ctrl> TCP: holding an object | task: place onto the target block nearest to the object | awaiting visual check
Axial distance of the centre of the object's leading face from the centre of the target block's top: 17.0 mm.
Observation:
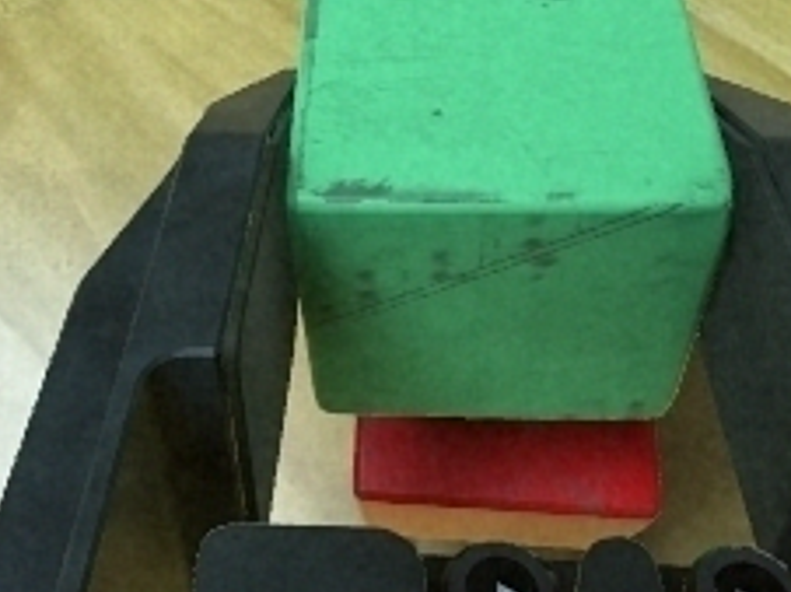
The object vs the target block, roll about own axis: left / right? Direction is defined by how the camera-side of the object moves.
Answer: right

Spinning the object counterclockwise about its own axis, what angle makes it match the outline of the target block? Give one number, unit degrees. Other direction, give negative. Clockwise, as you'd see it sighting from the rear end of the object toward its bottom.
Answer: -2

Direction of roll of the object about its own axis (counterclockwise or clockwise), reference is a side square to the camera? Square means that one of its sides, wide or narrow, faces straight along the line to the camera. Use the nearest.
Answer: counterclockwise

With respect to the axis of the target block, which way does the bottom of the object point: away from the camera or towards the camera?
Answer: towards

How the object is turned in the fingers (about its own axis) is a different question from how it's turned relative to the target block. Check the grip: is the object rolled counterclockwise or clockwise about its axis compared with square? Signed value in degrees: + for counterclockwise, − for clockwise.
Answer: 1

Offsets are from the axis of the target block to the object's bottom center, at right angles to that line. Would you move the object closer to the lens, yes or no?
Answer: Yes

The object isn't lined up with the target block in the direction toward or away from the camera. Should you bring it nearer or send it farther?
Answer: Nearer

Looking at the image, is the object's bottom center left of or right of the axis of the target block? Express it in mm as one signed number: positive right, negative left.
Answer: -4.8

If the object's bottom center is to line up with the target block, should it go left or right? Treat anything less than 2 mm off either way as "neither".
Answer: right

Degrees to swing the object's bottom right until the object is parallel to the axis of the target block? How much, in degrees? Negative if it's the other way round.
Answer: -4

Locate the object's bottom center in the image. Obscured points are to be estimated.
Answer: (481, 274)

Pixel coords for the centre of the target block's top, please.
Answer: (503, 353)

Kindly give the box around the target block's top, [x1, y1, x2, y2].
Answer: [349, 211, 666, 519]

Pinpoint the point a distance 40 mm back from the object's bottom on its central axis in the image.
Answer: (495, 46)

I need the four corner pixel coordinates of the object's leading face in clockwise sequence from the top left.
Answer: (331, 154), (620, 153), (671, 426), (314, 419)

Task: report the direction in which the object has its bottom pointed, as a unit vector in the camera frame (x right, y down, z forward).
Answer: [0.07, 0.71, 0.70]

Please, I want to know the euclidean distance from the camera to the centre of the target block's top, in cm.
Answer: 15.6 cm

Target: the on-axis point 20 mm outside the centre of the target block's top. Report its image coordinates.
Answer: (514, 309)
